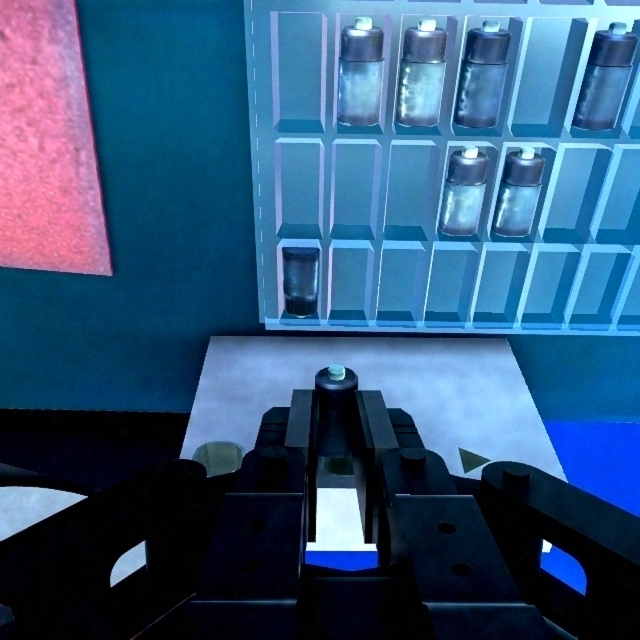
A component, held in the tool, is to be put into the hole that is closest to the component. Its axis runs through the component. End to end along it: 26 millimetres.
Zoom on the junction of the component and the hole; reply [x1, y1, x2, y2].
[250, 350, 420, 520]
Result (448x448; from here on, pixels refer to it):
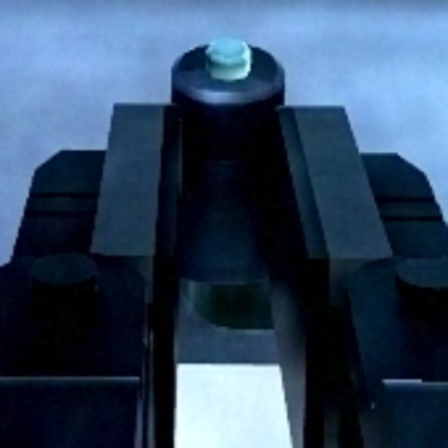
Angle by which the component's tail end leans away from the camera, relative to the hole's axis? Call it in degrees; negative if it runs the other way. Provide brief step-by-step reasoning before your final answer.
Leading end at [223, 255]
20 mm back along its center line: [227, 101]
If it were straight, that would be at [228, 114]
The difference has a component of 13.7 px away from the camera
At about 6.72 px/mm, that's 13.7 / 6.72 = 2.0 mm
Its tail end leans asin(2.0 / 20) = 6° that way, so its leading end points toward the camera
=> +6
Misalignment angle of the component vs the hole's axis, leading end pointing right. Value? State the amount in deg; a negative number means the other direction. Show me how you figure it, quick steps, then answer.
Leading end at [223, 255]
20 mm back along its center line: [227, 101]
If it were straight, that would be at [228, 114]
The difference has a component of 1.4 px left
At about 10.05 px/mm, that's 1.4 / 10.05 = 0.1 mm
Its tail end leans asin(0.1 / 20) = 0° that way
=> 0
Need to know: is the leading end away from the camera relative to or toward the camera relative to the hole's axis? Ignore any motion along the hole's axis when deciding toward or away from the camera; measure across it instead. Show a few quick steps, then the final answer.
Leading end at [223, 255], hole at [250, 287]
Gap along the axis ≈ 6.7 mm
Pushed straight in, it lands at [222, 298]
Its miss has a component of 11.8 px toward the camera
Scale that way ≈ 7.01 px/mm
Offset = 11.8 / 7.01 = 1.7 mm
=> toward
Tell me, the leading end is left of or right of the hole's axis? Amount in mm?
left, 3.0 mm
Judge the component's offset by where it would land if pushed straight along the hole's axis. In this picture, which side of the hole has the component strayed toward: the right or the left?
It has strayed toward the left.
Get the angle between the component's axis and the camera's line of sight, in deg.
49°
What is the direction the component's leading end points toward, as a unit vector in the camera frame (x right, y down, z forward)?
[-0.01, 0.87, 0.49]
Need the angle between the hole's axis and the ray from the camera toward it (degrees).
42°
